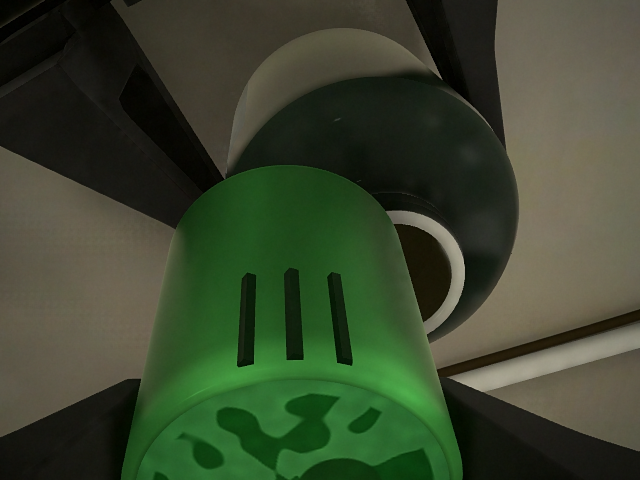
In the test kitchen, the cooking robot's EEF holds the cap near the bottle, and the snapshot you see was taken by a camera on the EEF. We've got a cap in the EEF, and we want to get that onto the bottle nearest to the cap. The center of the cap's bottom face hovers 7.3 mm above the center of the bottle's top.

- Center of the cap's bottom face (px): (286, 269)
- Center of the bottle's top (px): (393, 282)
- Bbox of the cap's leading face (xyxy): [168, 164, 402, 360]
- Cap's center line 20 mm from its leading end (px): (288, 350)
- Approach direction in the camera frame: [-0.07, -0.38, 0.92]
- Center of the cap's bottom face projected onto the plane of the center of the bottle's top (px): (284, 251)
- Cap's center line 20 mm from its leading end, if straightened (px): (290, 331)
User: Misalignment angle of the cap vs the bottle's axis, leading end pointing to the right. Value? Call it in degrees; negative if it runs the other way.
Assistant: 2.4
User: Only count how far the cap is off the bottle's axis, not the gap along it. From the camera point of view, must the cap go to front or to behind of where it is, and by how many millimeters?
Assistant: To behind, 9.9 mm
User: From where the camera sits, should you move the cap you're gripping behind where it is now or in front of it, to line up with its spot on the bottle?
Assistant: Behind
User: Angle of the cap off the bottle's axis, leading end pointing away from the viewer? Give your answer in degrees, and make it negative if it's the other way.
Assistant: -8.2
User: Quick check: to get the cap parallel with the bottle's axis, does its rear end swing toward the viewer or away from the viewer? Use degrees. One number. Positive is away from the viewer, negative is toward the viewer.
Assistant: -8.2
